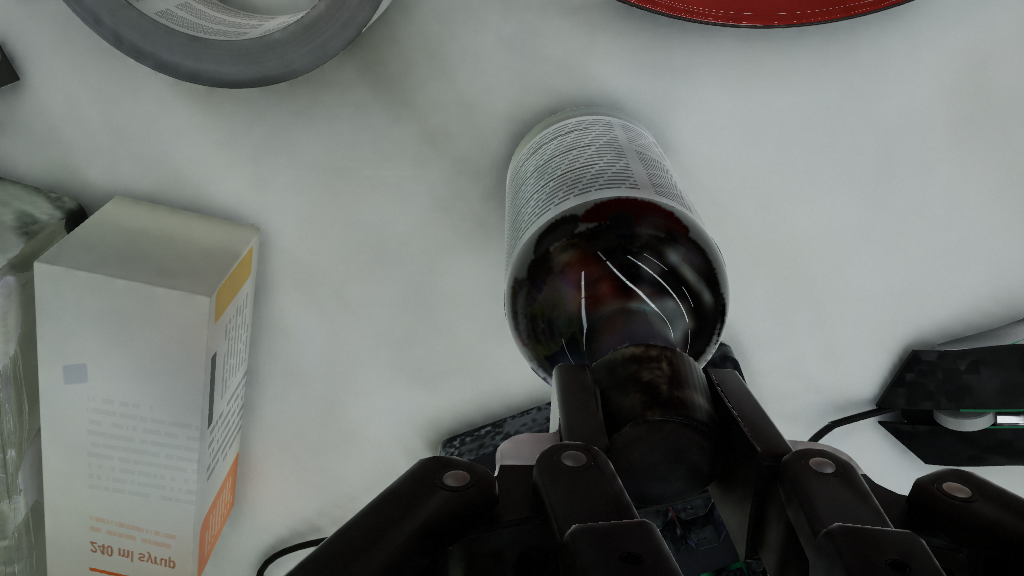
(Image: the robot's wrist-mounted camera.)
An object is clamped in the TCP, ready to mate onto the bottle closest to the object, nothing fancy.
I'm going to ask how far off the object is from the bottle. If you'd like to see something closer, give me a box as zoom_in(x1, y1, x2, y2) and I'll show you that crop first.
zoom_in(520, 290, 760, 530)
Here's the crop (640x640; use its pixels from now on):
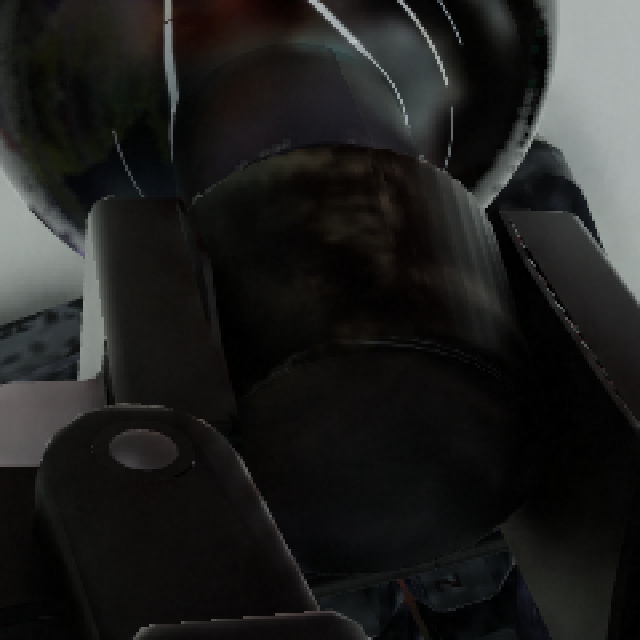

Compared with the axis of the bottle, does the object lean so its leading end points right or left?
right

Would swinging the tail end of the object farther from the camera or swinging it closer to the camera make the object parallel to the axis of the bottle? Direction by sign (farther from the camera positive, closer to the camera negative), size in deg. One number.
-9

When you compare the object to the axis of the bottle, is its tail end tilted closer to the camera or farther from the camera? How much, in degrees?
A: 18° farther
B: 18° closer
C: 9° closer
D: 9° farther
D

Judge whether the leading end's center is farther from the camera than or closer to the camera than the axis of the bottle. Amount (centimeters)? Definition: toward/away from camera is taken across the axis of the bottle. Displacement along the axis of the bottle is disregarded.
closer, 0.3 cm

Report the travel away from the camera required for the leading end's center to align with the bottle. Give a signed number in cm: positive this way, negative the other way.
0.3

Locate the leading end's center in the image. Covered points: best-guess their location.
(325, 270)

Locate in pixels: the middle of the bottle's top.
(319, 256)

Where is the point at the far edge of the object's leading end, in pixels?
(356, 382)

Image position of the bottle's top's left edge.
(187, 289)

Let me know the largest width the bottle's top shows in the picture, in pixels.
269 px

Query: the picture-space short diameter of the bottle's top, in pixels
219 px

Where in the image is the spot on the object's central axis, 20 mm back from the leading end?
(364, 465)

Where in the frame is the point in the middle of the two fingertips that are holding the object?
(318, 305)

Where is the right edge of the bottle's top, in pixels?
(453, 223)

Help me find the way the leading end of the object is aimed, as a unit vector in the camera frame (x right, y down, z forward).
[-0.01, -0.59, 0.80]

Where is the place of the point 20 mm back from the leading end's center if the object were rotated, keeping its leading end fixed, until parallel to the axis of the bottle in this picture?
(368, 433)

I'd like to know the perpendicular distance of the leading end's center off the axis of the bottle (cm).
0.3 cm
